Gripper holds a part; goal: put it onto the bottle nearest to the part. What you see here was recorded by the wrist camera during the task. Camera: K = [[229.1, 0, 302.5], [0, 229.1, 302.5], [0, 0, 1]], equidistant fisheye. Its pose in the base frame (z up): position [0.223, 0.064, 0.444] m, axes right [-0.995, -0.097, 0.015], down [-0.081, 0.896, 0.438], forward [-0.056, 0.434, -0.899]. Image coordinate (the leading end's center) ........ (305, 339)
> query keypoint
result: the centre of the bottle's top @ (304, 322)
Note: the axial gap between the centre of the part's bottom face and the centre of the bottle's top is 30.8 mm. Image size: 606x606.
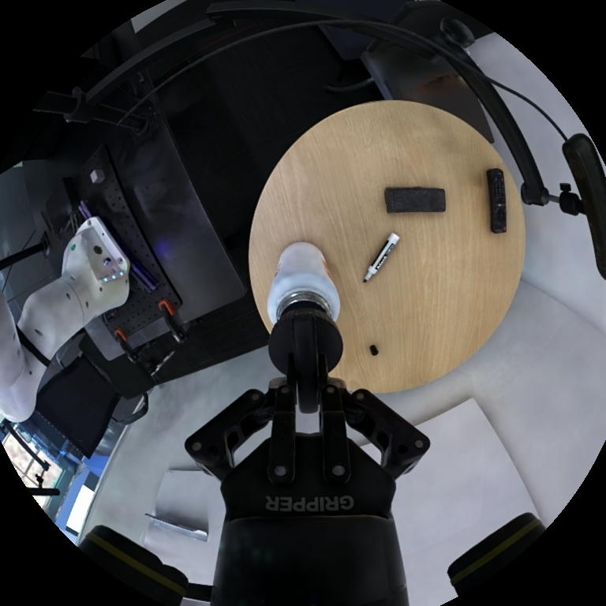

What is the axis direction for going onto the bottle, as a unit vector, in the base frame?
[0.00, 0.00, -1.00]
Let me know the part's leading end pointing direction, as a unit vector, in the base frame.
[-0.02, 0.15, -0.99]
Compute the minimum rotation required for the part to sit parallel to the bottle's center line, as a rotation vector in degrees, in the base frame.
[-9, -1, 0]
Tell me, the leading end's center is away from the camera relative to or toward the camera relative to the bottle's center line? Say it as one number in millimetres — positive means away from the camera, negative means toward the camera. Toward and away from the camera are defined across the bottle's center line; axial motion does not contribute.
+0.8
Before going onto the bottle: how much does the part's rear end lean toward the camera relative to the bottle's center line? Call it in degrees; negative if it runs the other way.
+9
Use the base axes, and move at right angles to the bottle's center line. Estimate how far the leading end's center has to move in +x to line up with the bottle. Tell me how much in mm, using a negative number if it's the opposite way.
+0.6
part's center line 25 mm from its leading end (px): (305, 352)
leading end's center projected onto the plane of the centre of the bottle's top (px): (304, 323)
